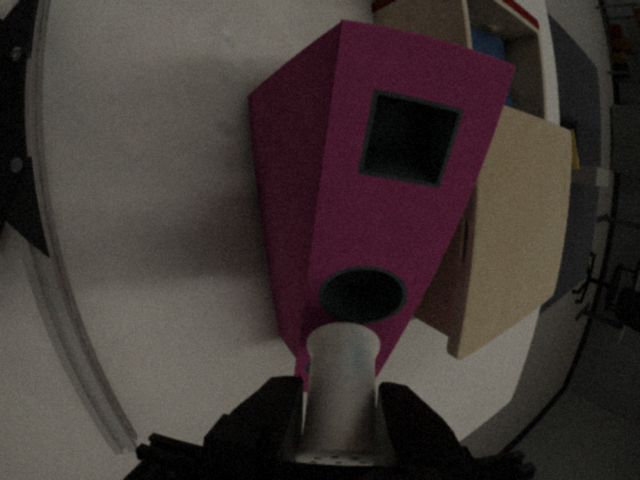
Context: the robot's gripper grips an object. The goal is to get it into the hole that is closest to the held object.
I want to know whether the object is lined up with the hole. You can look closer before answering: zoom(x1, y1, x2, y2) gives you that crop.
zoom(200, 130, 550, 480)
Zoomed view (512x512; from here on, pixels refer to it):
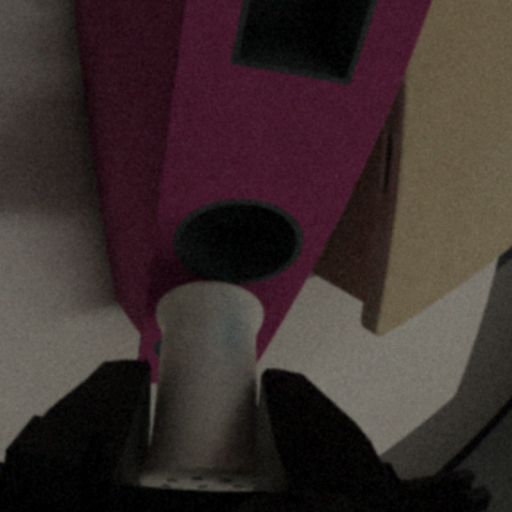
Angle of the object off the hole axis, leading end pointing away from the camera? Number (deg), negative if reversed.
3.4
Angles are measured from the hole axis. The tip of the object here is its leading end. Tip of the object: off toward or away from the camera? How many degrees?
Away, 3.4°
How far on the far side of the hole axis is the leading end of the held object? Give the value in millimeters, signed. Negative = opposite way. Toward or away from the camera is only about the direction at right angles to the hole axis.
18.3
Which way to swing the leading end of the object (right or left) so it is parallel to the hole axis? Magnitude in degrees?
0.7° right
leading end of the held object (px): x=209, y=313
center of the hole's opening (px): x=238, y=245
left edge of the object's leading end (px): x=156, y=311
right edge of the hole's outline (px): x=296, y=245
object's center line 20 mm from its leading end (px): x=207, y=376
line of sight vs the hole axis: 49.7°
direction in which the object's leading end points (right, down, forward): [0.08, -0.58, 0.81]
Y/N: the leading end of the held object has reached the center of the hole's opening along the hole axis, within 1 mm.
no
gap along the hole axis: 9.3 mm
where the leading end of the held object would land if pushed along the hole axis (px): x=211, y=286
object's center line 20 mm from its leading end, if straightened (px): x=206, y=378
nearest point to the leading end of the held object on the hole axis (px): x=238, y=274
